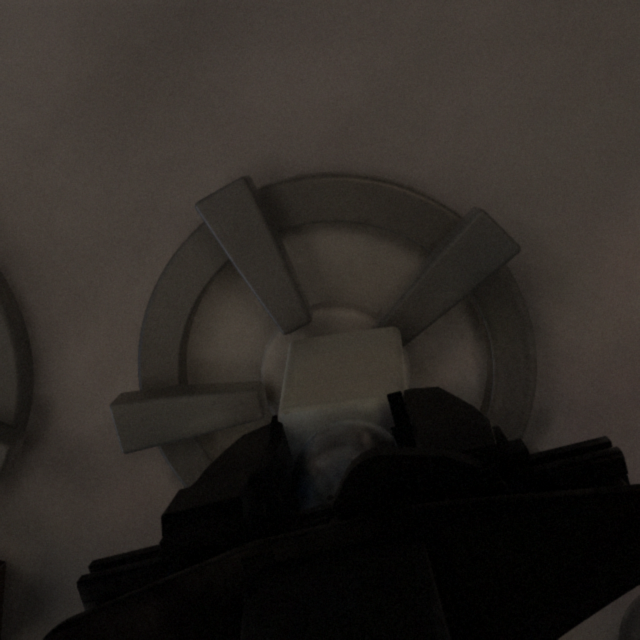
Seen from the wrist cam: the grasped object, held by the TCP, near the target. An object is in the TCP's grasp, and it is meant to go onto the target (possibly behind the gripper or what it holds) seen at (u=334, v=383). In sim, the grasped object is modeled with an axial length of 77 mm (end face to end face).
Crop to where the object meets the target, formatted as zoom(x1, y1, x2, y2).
zoom(160, 230, 440, 510)
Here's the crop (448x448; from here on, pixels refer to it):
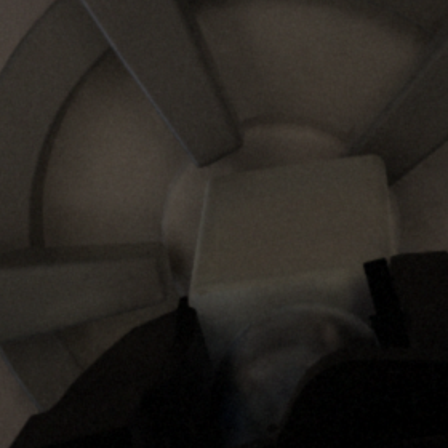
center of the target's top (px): (279, 245)
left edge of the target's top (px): (190, 242)
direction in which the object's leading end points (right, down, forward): [0.05, -0.23, 0.97]
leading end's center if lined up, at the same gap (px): (278, 267)
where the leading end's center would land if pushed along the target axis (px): (306, 228)

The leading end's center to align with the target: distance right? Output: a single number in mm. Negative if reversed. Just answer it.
-5.2

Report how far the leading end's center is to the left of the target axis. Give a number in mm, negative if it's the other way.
-5.2

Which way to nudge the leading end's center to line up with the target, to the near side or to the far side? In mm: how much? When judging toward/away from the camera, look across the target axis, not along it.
far side, 3.8 mm

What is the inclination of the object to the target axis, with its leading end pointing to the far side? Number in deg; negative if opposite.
0

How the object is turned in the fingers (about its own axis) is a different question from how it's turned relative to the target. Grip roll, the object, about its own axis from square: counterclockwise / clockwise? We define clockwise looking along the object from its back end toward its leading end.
clockwise
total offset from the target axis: 6.4 mm
